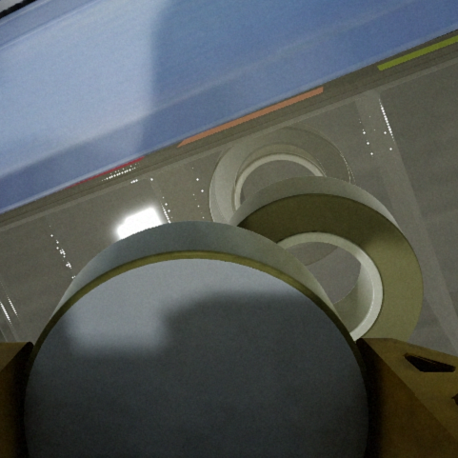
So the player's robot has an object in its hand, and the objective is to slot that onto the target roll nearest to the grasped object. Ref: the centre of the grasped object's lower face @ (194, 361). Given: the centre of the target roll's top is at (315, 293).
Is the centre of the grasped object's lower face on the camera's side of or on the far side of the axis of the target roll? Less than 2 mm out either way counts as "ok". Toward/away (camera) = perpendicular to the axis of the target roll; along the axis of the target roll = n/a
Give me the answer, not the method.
Camera's side
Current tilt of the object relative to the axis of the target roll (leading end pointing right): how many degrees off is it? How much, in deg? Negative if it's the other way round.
-8.0
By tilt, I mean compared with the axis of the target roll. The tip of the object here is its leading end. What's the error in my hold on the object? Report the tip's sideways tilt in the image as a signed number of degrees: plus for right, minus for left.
-8.0°
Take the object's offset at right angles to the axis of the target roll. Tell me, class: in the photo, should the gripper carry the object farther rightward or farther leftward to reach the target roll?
It should carry it farther rightward.
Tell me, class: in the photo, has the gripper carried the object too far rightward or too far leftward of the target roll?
It has carried it too far leftward.
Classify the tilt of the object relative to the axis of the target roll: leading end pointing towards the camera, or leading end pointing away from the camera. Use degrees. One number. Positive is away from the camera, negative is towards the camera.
4.8
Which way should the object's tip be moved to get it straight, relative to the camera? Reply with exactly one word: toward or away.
toward
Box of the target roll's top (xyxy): [212, 195, 424, 384]
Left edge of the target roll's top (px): (211, 286)
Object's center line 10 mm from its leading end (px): (195, 392)
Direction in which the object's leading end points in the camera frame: [0.02, -0.14, 0.99]
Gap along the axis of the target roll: 46 mm
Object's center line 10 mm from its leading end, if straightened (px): (186, 396)
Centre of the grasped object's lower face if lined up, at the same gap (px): (334, 413)
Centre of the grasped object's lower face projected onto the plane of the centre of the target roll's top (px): (218, 259)
